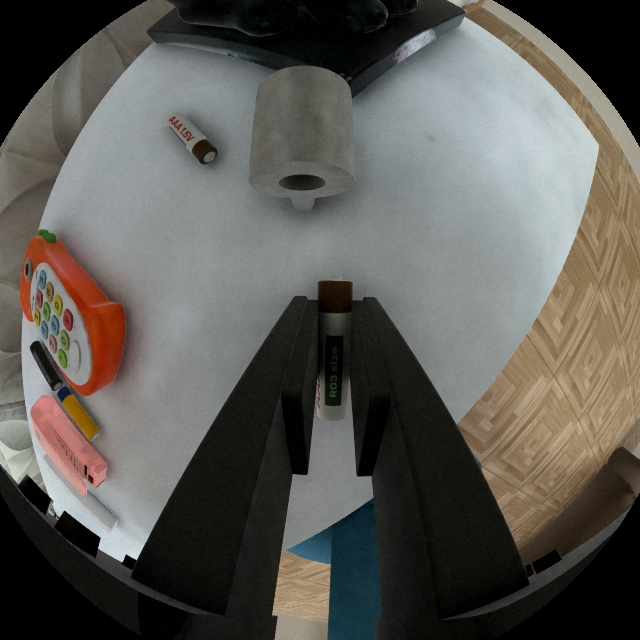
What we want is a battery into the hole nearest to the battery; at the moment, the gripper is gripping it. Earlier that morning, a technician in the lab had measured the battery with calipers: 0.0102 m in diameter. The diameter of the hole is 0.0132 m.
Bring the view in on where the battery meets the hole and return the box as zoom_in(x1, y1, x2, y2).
zoom_in(210, 130, 480, 400)
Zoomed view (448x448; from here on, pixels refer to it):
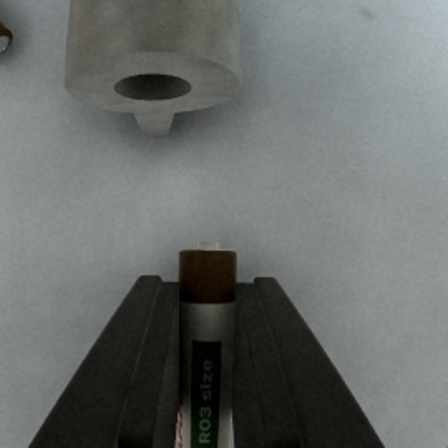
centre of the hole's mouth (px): (152, 88)
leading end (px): (207, 241)
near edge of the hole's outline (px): (150, 73)
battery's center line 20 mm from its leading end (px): (206, 355)
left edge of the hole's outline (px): (114, 89)
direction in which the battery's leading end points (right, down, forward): [0.01, -0.98, -0.19]
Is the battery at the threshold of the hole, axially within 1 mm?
no
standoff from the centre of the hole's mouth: 27 mm
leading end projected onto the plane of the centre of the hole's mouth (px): (206, 92)
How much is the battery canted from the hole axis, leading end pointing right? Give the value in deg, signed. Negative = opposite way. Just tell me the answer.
1
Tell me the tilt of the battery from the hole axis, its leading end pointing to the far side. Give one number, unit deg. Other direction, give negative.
-1
